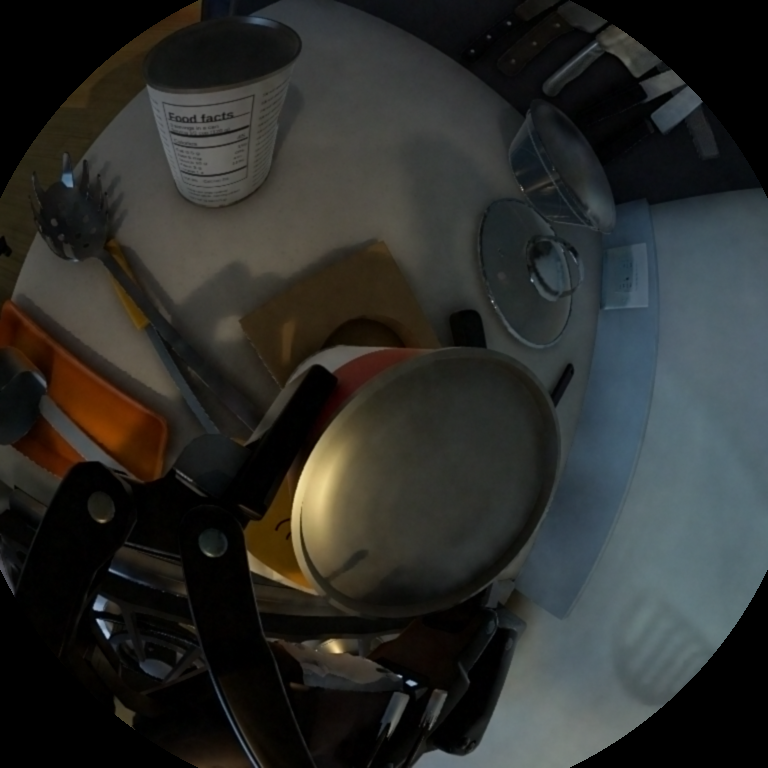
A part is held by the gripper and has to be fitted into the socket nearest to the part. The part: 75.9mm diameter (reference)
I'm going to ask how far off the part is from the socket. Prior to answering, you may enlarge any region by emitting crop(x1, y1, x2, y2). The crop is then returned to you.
crop(100, 220, 530, 650)
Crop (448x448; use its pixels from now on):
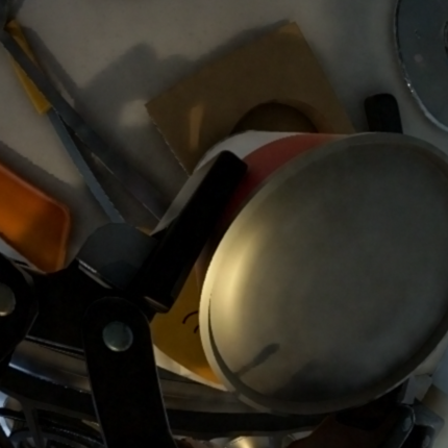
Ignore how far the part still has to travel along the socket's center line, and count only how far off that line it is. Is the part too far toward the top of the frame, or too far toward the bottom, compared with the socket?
Too far toward the bottom
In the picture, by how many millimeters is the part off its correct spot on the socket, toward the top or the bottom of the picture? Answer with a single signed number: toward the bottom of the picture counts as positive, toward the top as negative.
+26 mm
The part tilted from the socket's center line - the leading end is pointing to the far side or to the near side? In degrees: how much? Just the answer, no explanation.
far side, 3°
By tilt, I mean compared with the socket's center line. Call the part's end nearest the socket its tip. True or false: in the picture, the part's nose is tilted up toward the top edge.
True
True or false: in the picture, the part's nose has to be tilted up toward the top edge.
False
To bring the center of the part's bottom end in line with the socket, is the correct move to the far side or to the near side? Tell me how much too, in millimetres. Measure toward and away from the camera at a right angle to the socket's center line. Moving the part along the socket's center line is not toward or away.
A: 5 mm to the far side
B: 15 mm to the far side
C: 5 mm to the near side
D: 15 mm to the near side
B
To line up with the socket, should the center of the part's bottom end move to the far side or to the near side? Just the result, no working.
far side
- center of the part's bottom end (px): (257, 199)
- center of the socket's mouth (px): (286, 161)
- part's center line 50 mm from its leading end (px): (286, 226)
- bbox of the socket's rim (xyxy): [224, 98, 340, 224]
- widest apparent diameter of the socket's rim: 126 px
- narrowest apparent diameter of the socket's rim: 116 px
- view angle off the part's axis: 18°
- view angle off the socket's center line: 23°
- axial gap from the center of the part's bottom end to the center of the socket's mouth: 12 mm
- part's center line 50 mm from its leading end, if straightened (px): (295, 220)
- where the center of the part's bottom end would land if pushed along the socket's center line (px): (251, 196)
